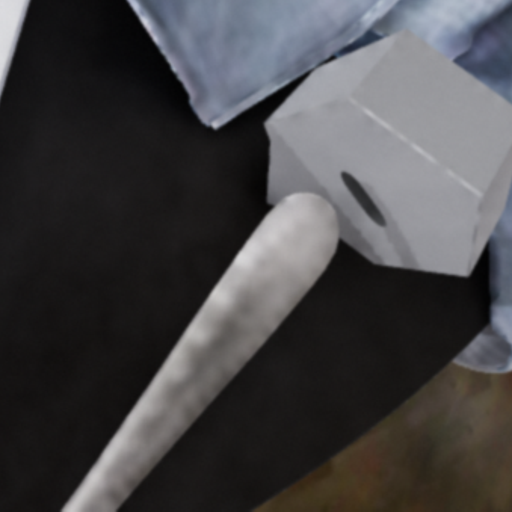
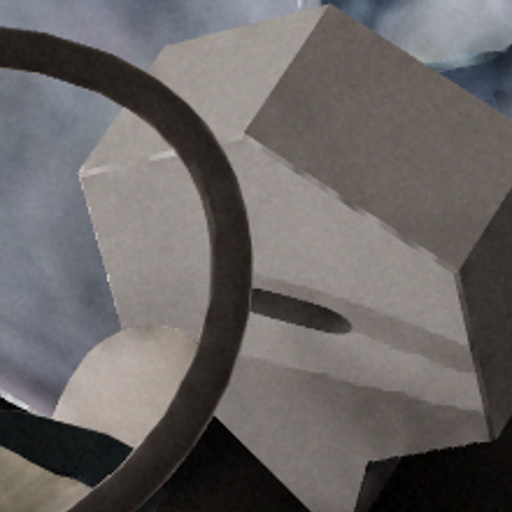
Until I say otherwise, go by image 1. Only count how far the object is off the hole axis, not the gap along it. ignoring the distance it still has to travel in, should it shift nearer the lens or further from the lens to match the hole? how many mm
further from the lens, 9.9 mm
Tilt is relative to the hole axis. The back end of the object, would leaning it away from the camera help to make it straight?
No
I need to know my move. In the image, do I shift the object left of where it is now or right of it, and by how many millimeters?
Right of it, 7.1 mm
